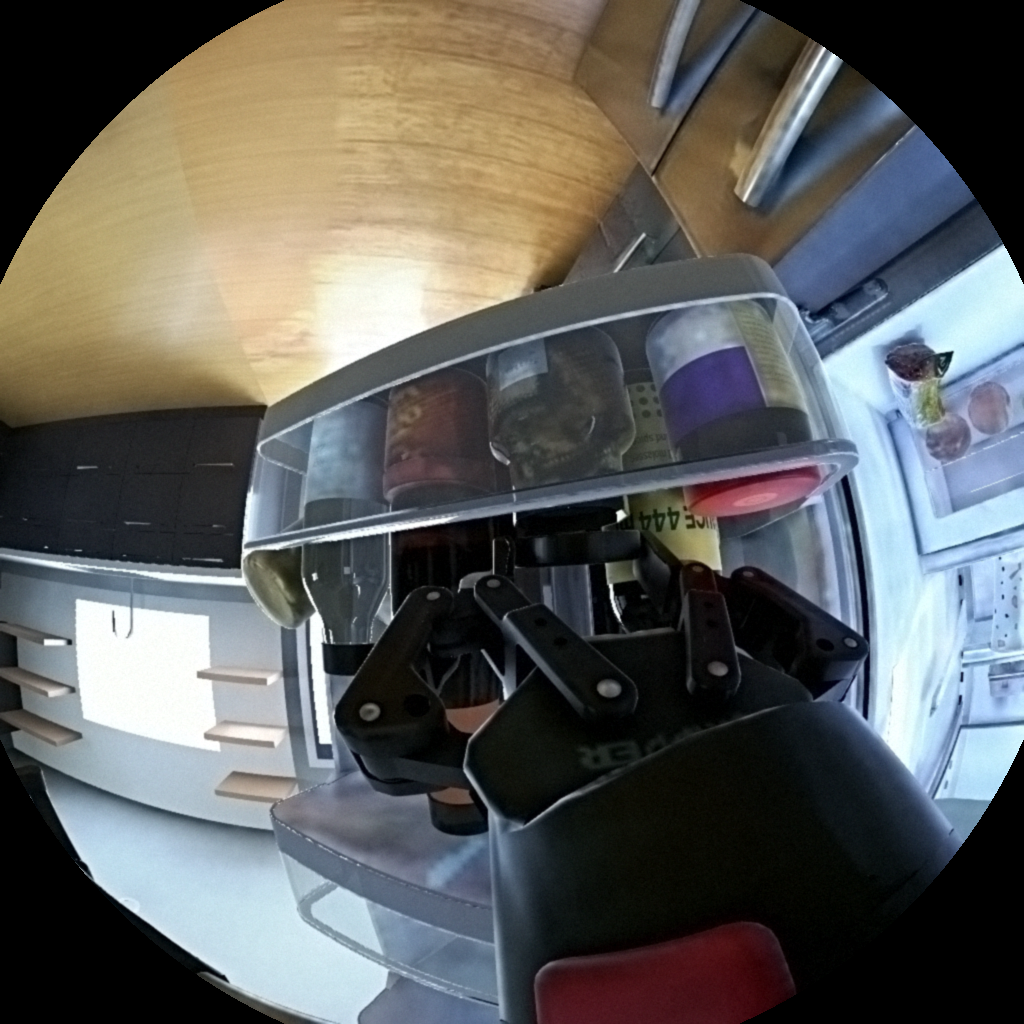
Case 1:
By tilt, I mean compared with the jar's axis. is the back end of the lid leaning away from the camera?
yes
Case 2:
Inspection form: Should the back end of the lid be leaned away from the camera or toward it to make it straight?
The back end should be leaned 8° toward the camera.
